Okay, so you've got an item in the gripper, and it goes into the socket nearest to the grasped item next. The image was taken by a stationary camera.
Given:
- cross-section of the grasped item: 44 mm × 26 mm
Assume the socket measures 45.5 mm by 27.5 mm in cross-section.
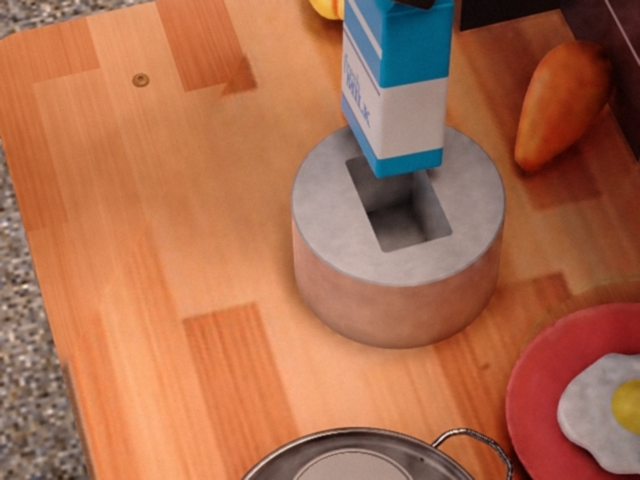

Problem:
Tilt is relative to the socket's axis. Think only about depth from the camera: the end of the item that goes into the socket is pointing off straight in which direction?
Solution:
Toward the camera

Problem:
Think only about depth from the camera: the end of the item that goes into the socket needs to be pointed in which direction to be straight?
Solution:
Away from the camera

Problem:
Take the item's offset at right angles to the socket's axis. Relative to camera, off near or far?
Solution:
Far

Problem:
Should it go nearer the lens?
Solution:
Yes

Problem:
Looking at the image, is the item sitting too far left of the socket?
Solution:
Yes
